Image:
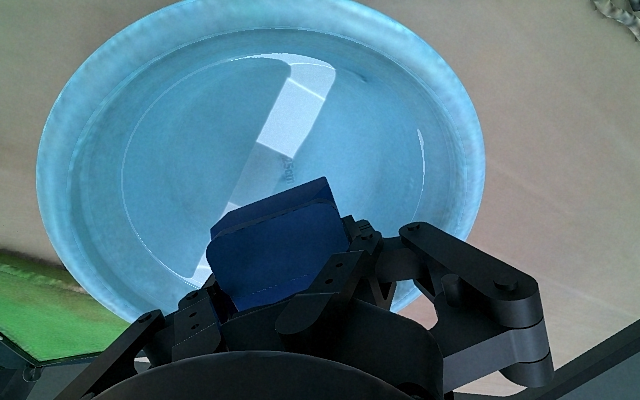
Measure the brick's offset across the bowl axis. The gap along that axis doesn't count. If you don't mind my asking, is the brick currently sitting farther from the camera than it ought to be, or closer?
closer
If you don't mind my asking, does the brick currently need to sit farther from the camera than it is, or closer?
farther
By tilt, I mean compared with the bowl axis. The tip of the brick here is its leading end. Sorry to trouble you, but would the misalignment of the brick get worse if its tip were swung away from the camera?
Yes
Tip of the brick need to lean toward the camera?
Yes
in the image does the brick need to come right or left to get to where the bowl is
left
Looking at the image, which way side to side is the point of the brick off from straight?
Right
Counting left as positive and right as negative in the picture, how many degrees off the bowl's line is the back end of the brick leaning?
6°
